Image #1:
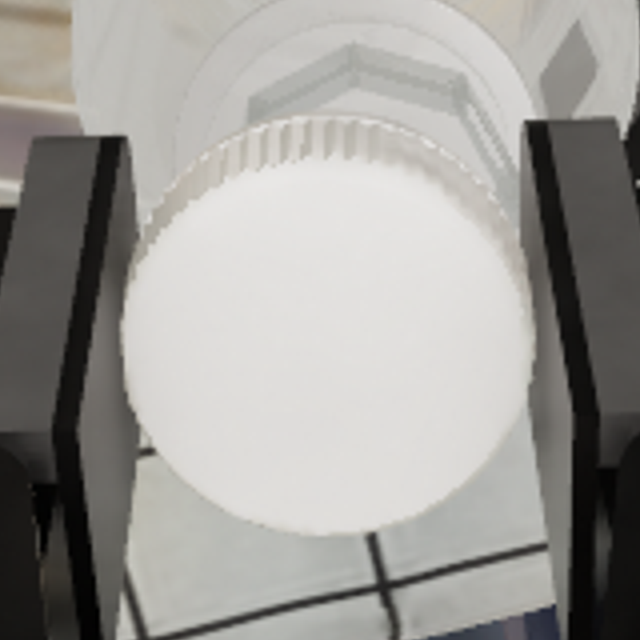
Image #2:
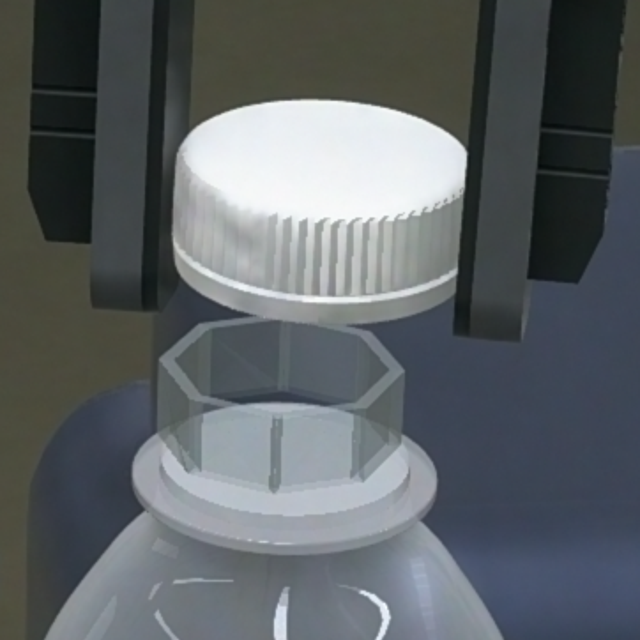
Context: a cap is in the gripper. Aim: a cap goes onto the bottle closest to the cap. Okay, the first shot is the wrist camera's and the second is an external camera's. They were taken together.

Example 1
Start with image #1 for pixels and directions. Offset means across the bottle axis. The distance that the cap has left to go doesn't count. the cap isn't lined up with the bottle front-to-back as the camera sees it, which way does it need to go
forward, toward the camera
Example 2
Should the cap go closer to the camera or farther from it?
Closer
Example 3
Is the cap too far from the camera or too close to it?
Too far from the camera, by 2.3 mm.
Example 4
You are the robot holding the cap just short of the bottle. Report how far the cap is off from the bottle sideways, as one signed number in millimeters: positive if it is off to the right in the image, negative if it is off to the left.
-3.3 mm
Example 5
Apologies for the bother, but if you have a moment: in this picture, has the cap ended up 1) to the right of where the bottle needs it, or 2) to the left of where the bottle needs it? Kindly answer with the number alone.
2
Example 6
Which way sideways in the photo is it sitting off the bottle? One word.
left
